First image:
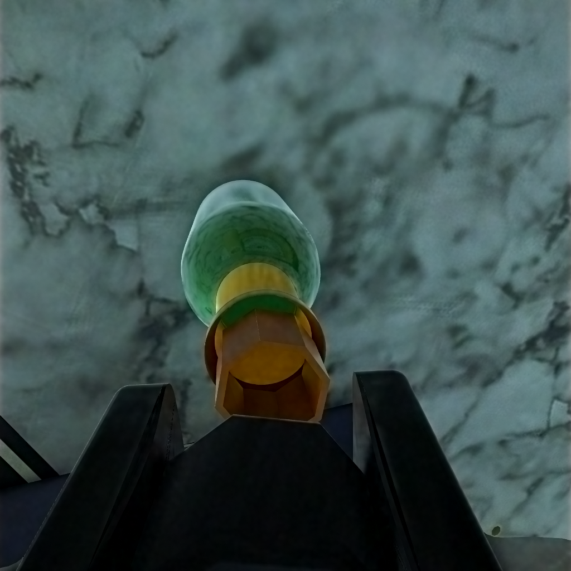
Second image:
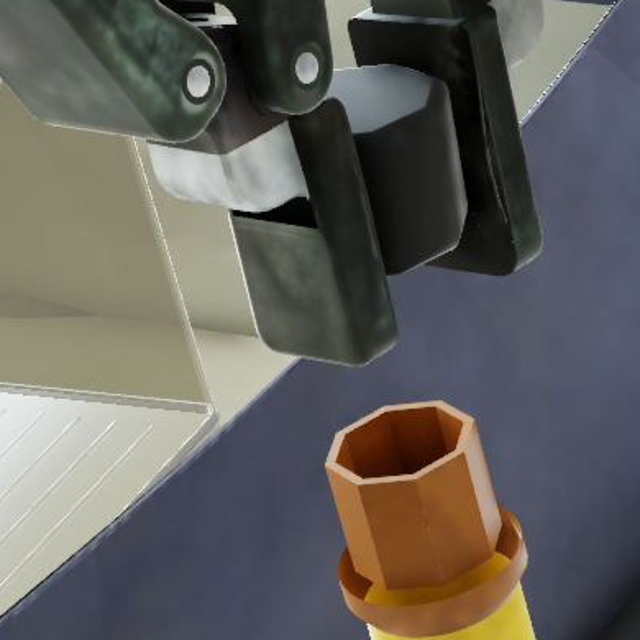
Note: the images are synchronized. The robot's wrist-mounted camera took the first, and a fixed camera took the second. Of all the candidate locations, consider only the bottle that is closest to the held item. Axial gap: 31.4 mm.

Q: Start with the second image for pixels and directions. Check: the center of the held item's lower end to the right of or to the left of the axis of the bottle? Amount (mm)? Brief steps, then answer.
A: Leading end at (375, 242), bottle at (399, 442)
Gap along the axis ≈ 31.4 mm
Pushed straight on, it lands at (427, 432)
Its miss has a component of 29.8 px to the right
Scale that way ≈ 7.09 px/mm
Offset = 29.8 / 7.09 = 4.2 mm
Answer: 4.2 mm right

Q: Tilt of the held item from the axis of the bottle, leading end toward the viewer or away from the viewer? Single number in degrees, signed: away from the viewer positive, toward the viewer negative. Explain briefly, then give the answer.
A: Leading end at (375, 242)
20 mm back along its center line: (351, 110)
If it were straight, that would be at (341, 115)
The difference has a component of 2.8 px away from the viewer
At about 3.22 px/mm, that's 2.8 / 3.22 = 0.9 mm
Its tail end leans asin(0.9 / 20) = 3° that way, so its leading end points toward the viewer
Answer: -3

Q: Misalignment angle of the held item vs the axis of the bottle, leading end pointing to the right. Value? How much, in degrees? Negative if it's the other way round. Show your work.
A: Leading end at (375, 242)
20 mm back along its center line: (351, 110)
If it were straight, that would be at (341, 115)
The difference has a component of 11.4 px to the right
At about 7.38 px/mm, that's 11.4 / 7.38 = 1.5 mm
Its tail end leans asin(1.5 / 20) = 4° that way, so its leading end points to the left
Answer: -4

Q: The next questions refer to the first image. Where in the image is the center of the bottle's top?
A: (273, 393)

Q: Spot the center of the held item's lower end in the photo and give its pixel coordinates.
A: (265, 500)

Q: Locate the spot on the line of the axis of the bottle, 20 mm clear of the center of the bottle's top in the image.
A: (284, 458)

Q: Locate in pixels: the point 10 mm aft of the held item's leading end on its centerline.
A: (263, 563)

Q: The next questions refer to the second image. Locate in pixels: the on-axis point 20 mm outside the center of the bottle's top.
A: (366, 322)

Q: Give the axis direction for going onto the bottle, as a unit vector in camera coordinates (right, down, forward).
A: [0.25, 0.84, 0.49]

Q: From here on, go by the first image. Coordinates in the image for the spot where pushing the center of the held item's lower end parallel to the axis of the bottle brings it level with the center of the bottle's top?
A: (253, 384)

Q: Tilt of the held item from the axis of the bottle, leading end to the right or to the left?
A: Right

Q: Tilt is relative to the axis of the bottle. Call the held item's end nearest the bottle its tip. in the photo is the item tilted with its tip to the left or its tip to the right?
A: right

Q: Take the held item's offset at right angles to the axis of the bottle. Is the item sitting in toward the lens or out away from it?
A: in

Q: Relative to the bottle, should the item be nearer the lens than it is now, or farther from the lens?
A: Farther
